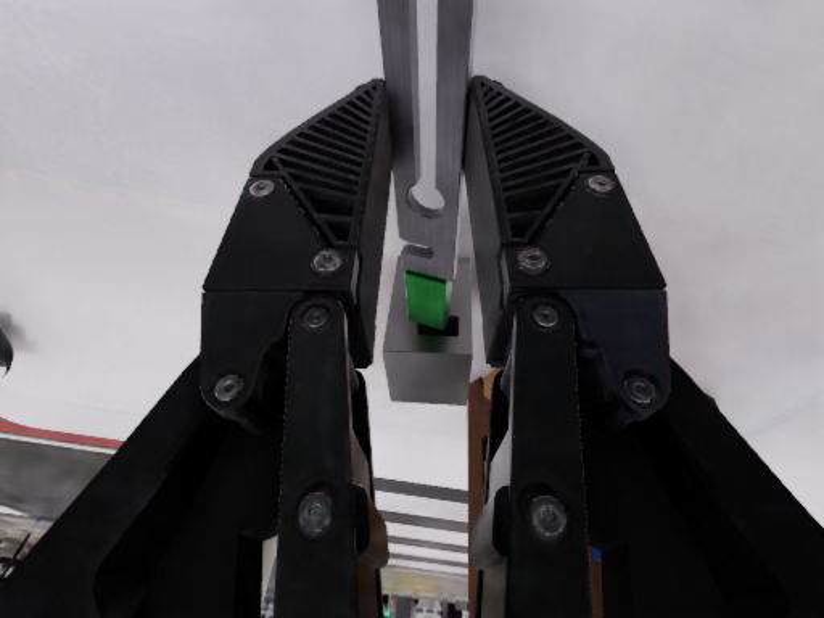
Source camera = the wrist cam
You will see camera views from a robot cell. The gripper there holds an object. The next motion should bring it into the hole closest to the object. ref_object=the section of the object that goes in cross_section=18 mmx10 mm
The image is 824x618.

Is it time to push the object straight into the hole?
No. Swing the object's tail end 7° away from the viewer, pivoting on its leading end. Twist it 16° anticlockwise, as seen from its tail end. Shift the object 4 mm to the right and 2 mm toward the viewer. Then slide it straight in.

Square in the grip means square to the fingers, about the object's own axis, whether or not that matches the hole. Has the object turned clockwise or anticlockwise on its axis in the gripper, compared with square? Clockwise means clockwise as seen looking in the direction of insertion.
clockwise

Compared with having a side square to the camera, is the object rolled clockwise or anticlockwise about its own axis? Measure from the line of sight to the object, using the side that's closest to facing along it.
clockwise

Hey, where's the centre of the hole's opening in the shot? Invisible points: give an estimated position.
(437, 325)

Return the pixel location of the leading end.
(429, 317)

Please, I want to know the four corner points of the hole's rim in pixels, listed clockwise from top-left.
(417, 314), (459, 316), (458, 336), (415, 334)

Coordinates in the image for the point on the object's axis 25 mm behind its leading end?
(428, 285)

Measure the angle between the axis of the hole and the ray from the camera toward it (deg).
39

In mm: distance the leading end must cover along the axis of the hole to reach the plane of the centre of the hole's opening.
4 mm

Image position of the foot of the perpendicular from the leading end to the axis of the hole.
(437, 320)

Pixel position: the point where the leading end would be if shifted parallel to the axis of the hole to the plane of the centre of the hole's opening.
(429, 322)

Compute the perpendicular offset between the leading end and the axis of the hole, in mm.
4
